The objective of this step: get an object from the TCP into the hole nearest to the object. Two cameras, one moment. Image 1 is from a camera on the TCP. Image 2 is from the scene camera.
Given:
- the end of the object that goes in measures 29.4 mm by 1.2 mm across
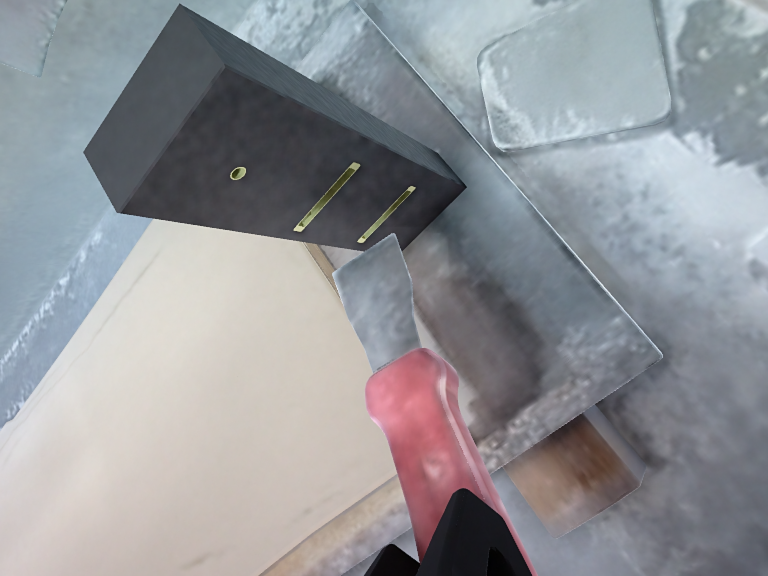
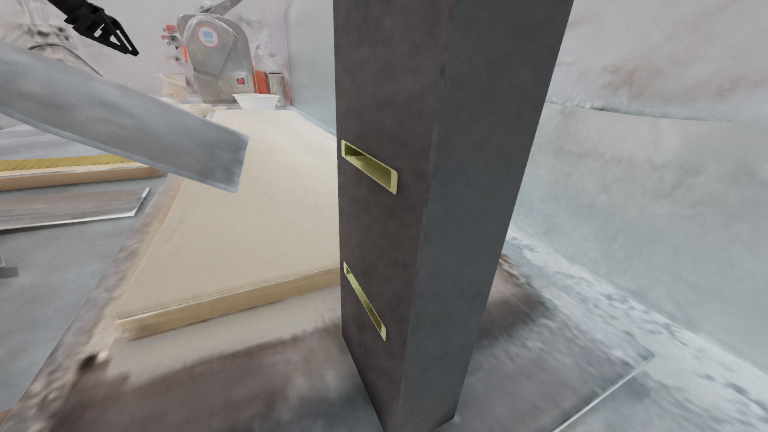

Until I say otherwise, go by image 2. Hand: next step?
Tilt the object's tail end 26.7° toward the bottom of the picture and 6.0° away from the viewer, pivoting on its leading end. Roll it 12.2° anticlockwise, as seen from its tail end. Shift the object 2.6 mm toward the bottom of the picture. Then slide it straight in.
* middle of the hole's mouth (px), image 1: (326, 198)
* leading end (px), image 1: (362, 253)
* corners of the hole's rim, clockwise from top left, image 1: (349, 167), (355, 170), (304, 227), (297, 225)
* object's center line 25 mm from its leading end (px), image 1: (378, 298)
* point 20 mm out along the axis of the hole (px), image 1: (352, 234)
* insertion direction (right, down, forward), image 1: [-0.56, -0.76, 0.33]
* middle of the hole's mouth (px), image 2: (363, 162)
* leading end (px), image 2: (245, 160)
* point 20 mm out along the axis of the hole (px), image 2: (291, 168)
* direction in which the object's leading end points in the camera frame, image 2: [0.78, 0.28, 0.56]
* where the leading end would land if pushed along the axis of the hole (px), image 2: (363, 152)
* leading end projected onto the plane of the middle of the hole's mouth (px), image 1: (321, 197)
